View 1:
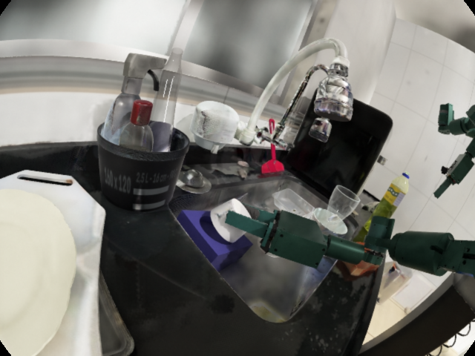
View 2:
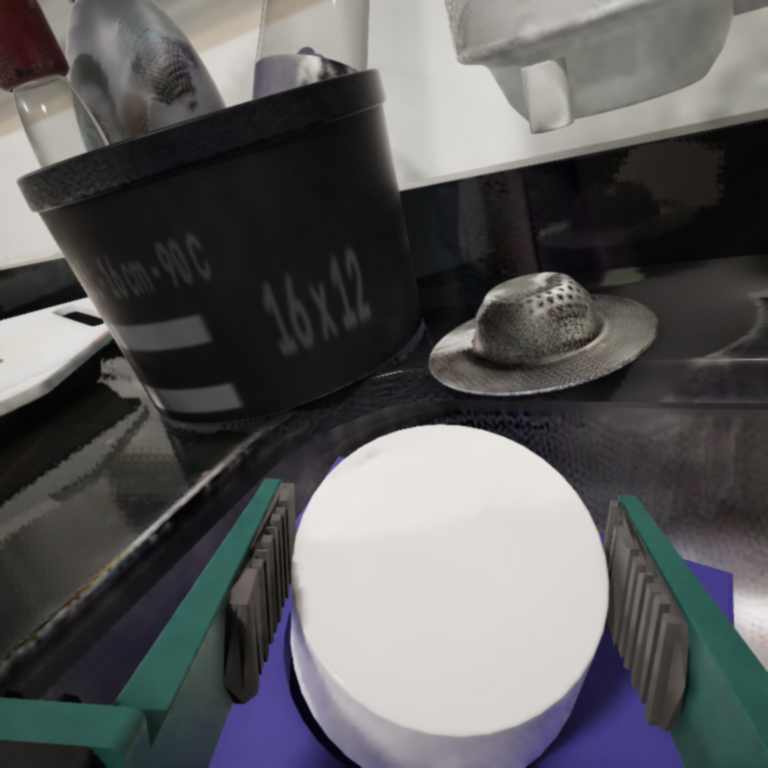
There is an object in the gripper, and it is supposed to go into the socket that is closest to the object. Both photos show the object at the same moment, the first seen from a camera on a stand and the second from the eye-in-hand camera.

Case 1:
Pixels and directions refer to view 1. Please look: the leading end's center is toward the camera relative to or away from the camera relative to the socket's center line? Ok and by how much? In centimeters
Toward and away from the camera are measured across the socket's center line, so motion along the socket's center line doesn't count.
Away, 0.27 cm
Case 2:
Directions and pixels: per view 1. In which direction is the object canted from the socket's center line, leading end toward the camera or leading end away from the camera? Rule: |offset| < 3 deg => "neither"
neither
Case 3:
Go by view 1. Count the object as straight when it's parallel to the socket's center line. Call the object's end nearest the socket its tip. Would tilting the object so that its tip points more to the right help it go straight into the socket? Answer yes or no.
yes
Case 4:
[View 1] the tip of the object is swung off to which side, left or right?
left
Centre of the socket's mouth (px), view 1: (217, 229)
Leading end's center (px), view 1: (223, 225)
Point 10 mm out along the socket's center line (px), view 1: (219, 226)
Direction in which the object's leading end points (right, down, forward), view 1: [-0.78, 0.58, 0.22]
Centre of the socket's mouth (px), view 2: (423, 634)
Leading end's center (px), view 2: (436, 620)
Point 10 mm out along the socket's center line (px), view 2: (424, 616)
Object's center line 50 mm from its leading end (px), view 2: (448, 556)
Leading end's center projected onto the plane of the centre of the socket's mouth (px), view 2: (433, 650)
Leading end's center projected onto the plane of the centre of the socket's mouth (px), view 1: (219, 230)
